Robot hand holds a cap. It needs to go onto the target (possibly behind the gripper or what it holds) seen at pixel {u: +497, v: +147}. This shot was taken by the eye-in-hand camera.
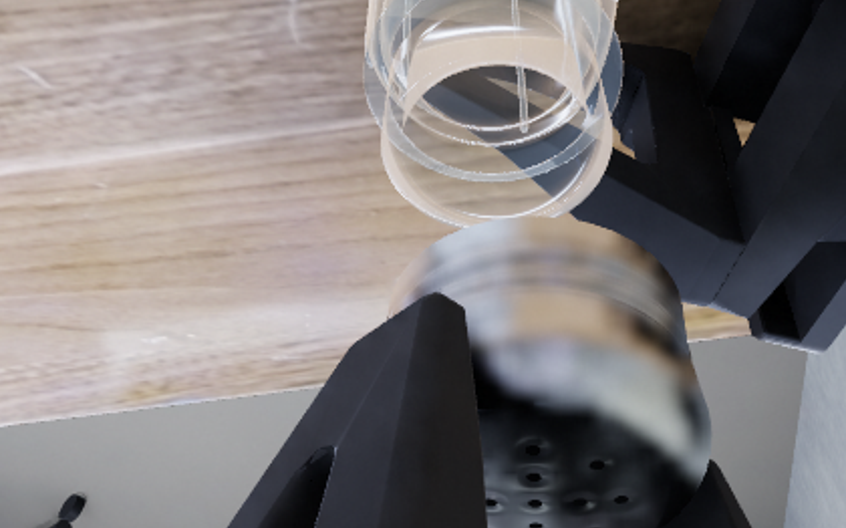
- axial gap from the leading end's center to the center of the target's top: 0.022 m
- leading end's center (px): [535, 324]
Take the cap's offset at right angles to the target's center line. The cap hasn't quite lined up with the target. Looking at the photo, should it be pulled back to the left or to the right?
It should be pulled back to the left.
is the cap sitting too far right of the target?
yes
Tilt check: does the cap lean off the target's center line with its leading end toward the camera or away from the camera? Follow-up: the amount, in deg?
away, 1°
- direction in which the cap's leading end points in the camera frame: [0.02, -0.60, 0.80]
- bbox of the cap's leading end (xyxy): [389, 214, 682, 413]
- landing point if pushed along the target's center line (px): [523, 196]
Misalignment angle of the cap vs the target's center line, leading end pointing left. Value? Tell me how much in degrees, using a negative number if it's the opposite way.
-4
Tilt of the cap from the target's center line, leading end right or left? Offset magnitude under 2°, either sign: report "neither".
right
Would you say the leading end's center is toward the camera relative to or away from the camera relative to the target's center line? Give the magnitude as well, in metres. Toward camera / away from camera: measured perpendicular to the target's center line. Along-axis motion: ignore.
away, 0.009 m
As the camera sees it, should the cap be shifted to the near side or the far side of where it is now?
the near side
